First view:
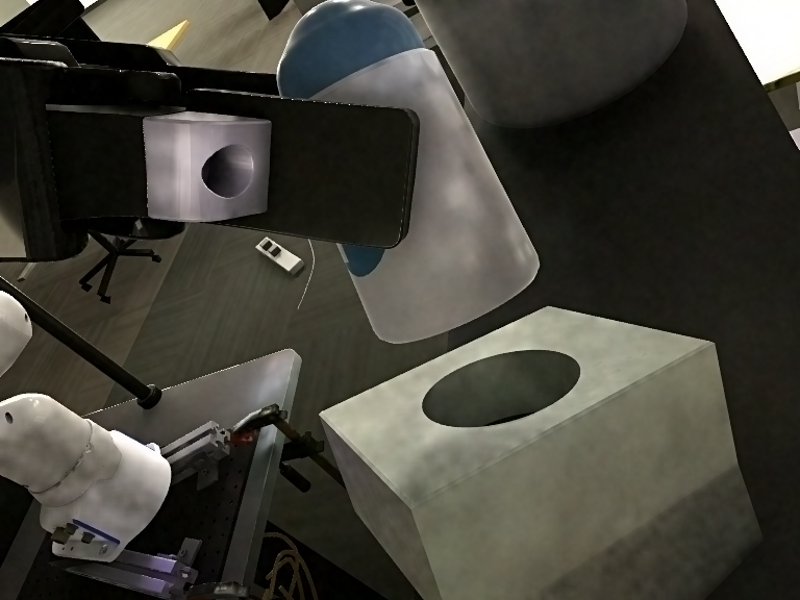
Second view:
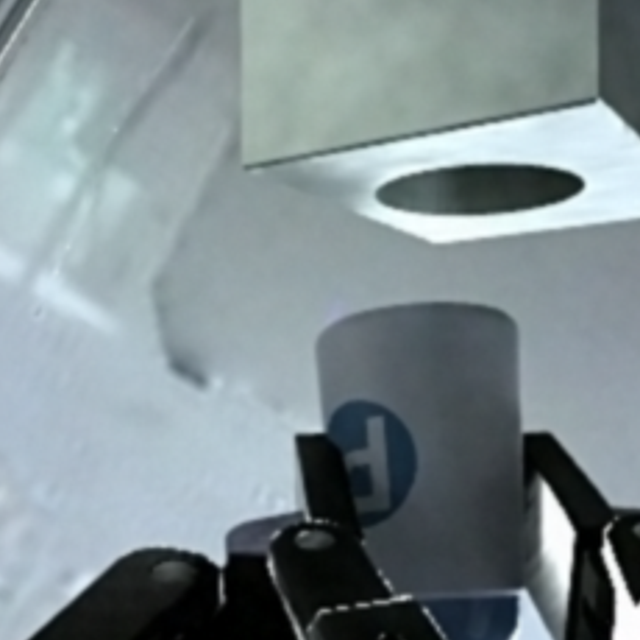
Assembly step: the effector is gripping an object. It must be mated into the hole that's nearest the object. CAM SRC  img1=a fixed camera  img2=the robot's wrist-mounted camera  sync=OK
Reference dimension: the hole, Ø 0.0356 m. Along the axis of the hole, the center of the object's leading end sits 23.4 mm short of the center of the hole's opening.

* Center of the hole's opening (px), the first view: [499, 385]
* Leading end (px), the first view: [460, 305]
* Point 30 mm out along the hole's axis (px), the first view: [462, 257]
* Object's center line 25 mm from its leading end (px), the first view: [406, 188]
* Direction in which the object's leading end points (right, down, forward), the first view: [0.43, 0.89, 0.18]
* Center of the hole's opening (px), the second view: [477, 192]
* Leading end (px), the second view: [414, 327]
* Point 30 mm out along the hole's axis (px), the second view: [478, 366]
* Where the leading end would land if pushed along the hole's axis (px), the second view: [413, 190]
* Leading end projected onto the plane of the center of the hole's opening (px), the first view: [491, 410]
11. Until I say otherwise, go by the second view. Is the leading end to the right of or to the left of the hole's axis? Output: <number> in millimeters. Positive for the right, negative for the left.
-10.9
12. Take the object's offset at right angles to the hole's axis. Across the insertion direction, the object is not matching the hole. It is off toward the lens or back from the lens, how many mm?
Toward the lens, 3.2 mm.
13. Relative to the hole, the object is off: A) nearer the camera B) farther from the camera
A
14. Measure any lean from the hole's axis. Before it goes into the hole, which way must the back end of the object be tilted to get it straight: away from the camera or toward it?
The back end must be tilted 8° away from the camera.
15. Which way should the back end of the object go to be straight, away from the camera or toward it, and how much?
Away from the camera, 8 degrees.
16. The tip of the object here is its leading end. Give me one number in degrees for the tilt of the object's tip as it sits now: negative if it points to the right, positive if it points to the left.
+4°
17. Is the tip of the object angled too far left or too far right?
Too far left
